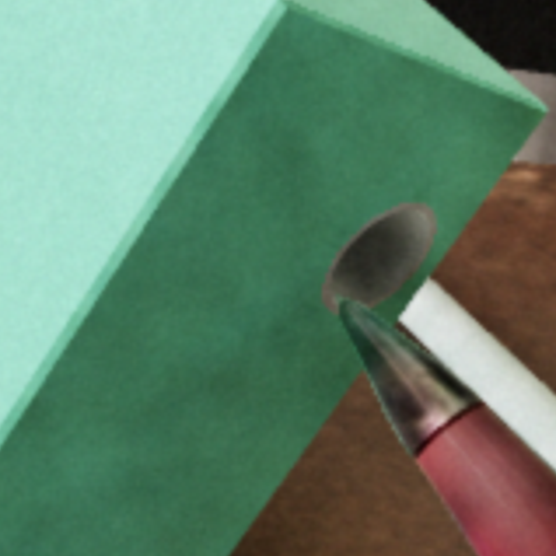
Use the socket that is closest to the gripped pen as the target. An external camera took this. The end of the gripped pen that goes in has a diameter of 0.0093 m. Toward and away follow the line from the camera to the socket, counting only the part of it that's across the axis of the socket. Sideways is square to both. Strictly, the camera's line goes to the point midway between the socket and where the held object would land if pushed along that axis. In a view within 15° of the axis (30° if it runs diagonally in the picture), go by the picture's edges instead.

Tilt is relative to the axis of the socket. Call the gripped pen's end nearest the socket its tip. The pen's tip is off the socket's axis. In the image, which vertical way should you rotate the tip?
Down
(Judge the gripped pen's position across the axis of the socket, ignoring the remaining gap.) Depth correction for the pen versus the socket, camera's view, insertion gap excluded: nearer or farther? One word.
farther
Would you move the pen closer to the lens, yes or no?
No
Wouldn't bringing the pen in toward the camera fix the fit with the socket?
No
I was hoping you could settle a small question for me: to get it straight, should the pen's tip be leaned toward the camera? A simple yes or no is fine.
No
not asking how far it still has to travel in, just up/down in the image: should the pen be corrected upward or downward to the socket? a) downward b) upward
b
